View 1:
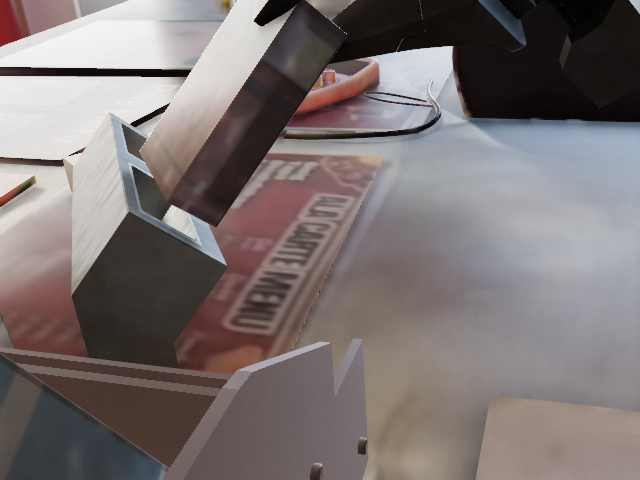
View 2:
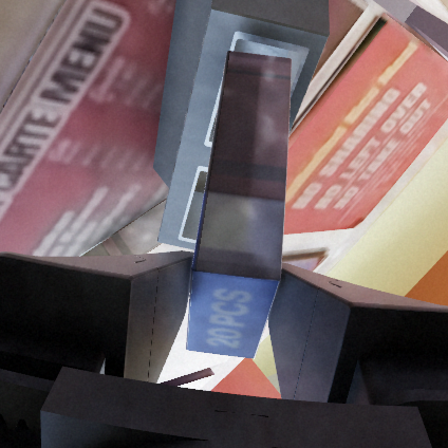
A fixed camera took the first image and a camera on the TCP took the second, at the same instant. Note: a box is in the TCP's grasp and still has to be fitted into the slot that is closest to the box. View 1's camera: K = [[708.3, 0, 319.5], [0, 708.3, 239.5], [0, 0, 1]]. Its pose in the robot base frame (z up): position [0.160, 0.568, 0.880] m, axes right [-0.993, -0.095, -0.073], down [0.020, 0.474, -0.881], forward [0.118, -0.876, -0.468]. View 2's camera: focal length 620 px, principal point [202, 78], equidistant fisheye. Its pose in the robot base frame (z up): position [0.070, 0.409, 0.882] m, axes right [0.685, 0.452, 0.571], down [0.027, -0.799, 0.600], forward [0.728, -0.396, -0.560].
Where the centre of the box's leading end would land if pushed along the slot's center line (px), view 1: [164, 204]
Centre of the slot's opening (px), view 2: [252, 101]
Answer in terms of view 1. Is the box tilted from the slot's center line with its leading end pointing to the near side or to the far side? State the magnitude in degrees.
0°
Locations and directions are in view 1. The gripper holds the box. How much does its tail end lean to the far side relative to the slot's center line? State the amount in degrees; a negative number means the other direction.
0
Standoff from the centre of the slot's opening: 8.0 mm
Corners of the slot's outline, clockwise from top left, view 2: [237, 38], [303, 53], [265, 154], [208, 141]
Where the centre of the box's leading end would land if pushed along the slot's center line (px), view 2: [253, 94]
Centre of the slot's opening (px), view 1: [162, 200]
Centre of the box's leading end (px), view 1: [175, 187]
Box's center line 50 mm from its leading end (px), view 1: [246, 81]
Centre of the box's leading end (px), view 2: [251, 109]
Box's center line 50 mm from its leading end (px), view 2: [239, 221]
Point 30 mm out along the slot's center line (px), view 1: [204, 139]
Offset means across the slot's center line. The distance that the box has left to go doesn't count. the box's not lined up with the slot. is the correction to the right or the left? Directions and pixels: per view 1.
to the left
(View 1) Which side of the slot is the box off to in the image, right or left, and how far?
Right, 1.4 mm
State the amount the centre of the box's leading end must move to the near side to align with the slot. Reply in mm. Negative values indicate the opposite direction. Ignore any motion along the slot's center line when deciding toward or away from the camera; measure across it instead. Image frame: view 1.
-3.0
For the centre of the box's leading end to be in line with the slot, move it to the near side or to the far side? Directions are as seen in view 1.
Far side
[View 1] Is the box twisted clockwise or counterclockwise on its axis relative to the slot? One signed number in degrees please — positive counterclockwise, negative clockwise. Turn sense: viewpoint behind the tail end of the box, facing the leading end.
7
